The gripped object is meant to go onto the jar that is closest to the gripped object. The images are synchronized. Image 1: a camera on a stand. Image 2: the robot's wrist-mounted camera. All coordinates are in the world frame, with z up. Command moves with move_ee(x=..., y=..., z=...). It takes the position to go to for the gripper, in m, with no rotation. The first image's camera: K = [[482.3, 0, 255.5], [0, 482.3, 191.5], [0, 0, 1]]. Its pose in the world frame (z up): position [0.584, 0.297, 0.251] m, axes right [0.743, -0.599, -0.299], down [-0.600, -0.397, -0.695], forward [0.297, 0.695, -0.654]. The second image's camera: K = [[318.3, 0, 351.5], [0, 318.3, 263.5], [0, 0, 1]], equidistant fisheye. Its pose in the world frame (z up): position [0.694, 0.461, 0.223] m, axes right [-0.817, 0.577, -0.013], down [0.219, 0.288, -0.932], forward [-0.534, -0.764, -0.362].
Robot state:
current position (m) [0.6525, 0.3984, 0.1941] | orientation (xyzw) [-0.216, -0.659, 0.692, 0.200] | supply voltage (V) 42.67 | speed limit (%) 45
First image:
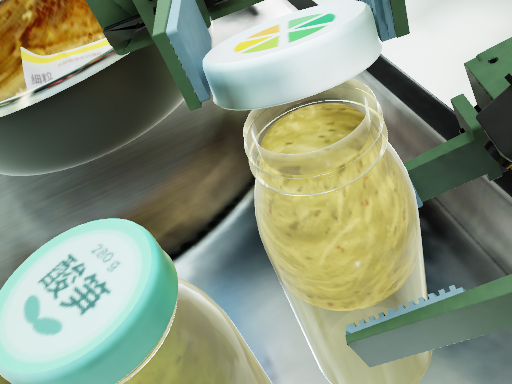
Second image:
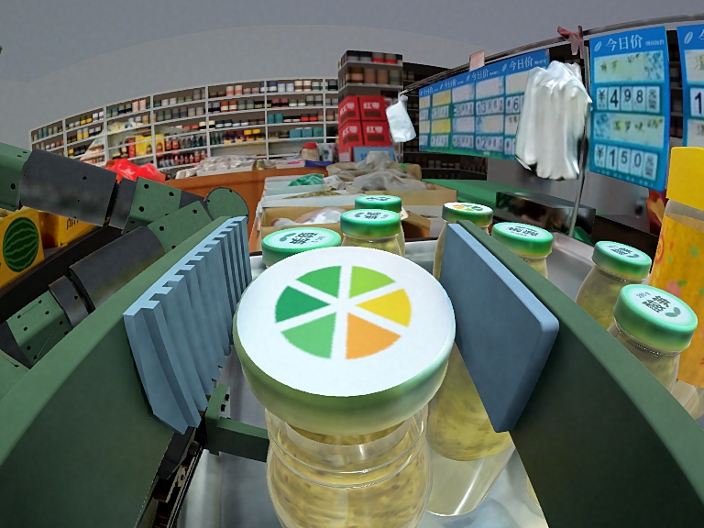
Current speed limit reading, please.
45%
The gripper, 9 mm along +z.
move_ee(x=0.6525, y=0.3984, z=0.2031)
